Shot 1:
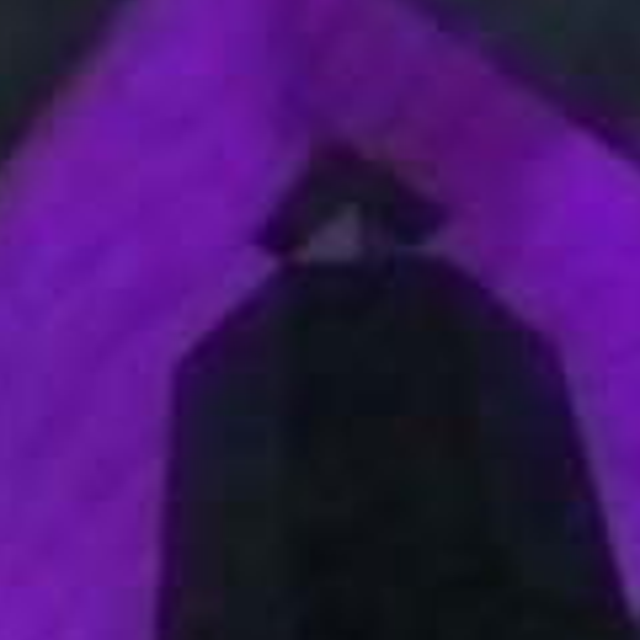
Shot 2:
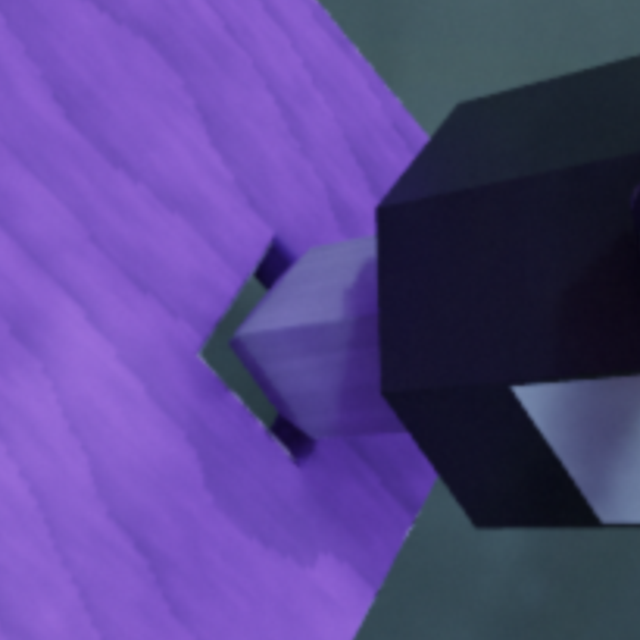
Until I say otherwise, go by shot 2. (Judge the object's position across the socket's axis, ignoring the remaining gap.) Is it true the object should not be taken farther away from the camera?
No
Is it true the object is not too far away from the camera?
Yes
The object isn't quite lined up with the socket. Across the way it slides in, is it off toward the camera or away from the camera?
toward
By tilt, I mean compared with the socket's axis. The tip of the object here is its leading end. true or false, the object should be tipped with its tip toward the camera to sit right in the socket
false
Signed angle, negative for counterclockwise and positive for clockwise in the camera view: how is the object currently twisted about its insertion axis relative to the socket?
6°
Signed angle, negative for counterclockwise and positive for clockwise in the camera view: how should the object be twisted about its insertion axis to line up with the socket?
-6°
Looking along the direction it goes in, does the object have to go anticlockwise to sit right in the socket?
Yes
